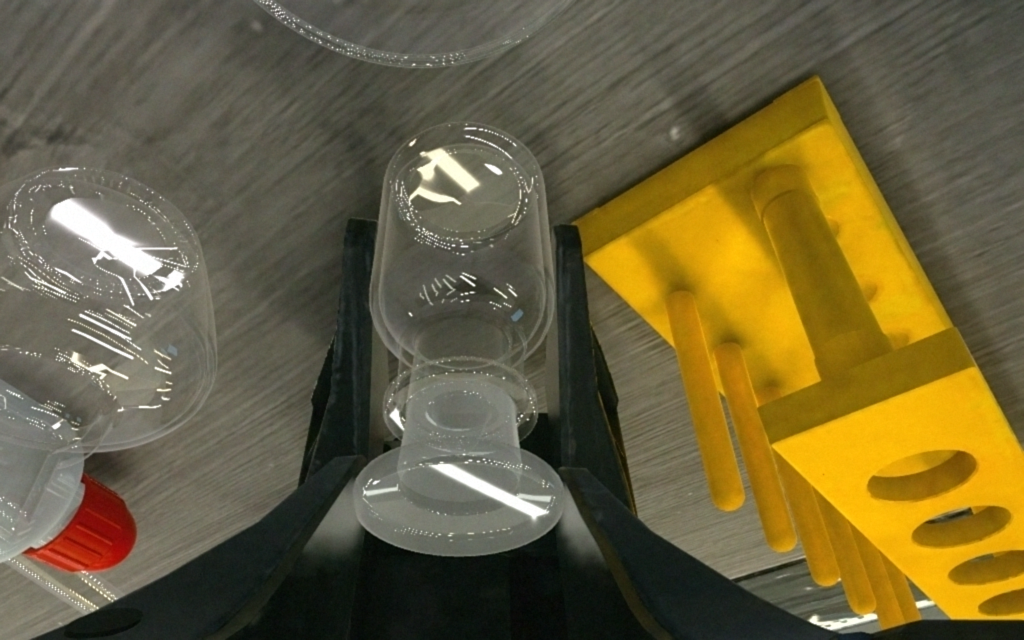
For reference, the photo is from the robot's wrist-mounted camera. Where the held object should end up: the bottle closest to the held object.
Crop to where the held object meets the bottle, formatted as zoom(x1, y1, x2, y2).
zoom(290, 290, 600, 600)
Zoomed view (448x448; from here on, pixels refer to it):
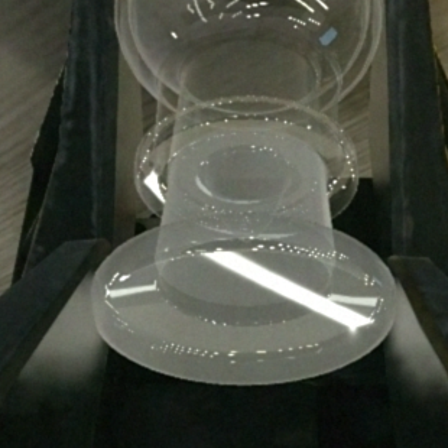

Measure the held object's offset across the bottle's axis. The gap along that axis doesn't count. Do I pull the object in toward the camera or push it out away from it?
Push it out away from the camera, 8.4 mm.

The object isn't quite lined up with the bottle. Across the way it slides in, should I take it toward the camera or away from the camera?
away

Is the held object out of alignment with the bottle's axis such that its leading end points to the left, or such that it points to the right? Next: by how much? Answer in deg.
right, 1 degree

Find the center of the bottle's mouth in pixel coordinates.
(246,184)

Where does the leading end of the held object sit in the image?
(248,173)

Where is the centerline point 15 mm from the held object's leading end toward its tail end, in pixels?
(245,269)

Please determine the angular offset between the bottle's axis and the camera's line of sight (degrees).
56 degrees

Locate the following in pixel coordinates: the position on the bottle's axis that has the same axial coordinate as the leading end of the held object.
(246,206)
